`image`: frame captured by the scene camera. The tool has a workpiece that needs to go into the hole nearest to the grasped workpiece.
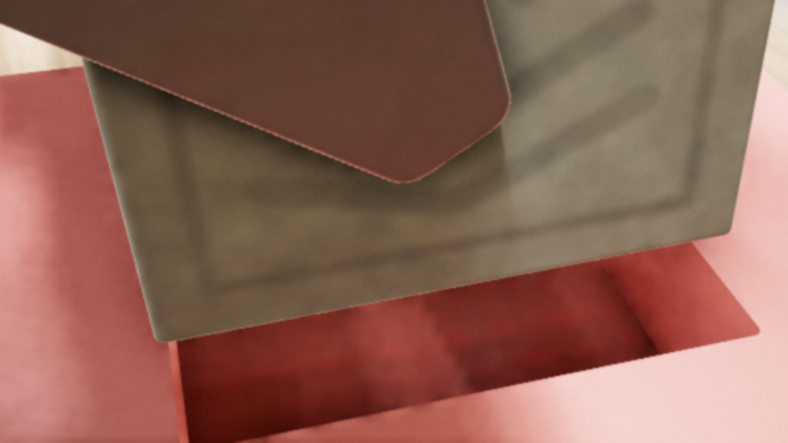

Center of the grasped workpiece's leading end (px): (392, 156)
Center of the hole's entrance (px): (410, 208)
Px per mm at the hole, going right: 8.2
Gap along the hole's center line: 7.7 mm
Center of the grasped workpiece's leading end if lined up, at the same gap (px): (412, 157)
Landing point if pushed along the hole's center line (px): (390, 206)
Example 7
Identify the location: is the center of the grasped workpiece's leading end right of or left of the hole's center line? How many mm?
Left, 2.3 mm
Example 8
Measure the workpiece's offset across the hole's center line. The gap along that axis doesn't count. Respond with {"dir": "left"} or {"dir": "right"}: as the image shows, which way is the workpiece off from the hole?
{"dir": "left"}
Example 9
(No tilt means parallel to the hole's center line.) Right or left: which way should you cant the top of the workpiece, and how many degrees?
Right, 5 degrees
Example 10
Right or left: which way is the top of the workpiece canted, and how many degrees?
Left, 5 degrees
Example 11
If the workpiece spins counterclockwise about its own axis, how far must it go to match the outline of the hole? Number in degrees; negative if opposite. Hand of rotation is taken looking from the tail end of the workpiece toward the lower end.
2
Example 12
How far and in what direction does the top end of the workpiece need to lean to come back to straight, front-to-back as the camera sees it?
6° toward the camera
